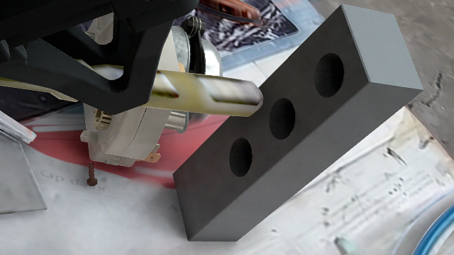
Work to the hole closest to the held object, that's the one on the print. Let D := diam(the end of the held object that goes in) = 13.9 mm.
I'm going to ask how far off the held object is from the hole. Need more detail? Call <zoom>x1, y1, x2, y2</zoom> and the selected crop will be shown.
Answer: <zoom>130, 0, 350, 220</zoom>
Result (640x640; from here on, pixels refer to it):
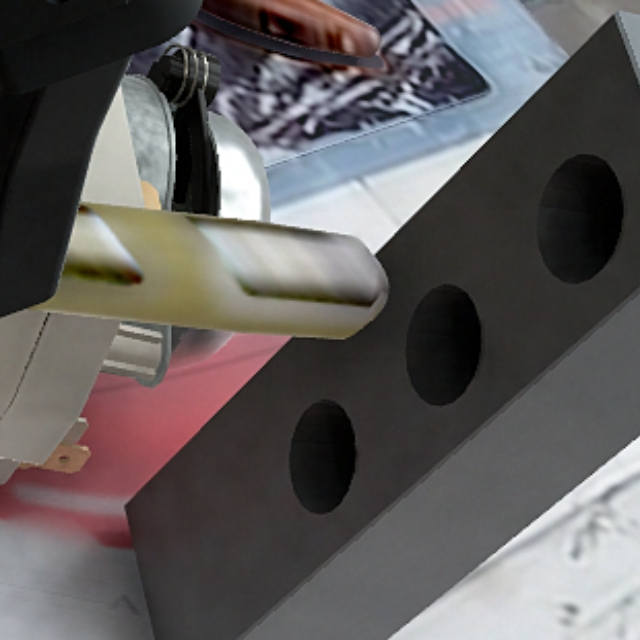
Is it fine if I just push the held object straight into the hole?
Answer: No. Shift the held object 6.2 mm toward the bottom of the picture and 6.9 mm to the near side. Then guide it straight in.
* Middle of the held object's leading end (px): [376, 290]
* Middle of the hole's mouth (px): [442, 345]
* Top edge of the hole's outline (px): [449, 283]
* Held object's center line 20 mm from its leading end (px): [247, 276]
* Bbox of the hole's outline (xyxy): [405, 284, 481, 405]
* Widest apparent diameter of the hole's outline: 122 px
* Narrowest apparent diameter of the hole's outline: 74 px
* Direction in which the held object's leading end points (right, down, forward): [0.84, 0.07, 0.54]
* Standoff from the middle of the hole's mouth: 6.7 mm
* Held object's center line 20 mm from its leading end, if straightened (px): [249, 275]
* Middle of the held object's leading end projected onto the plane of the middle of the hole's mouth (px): [416, 295]
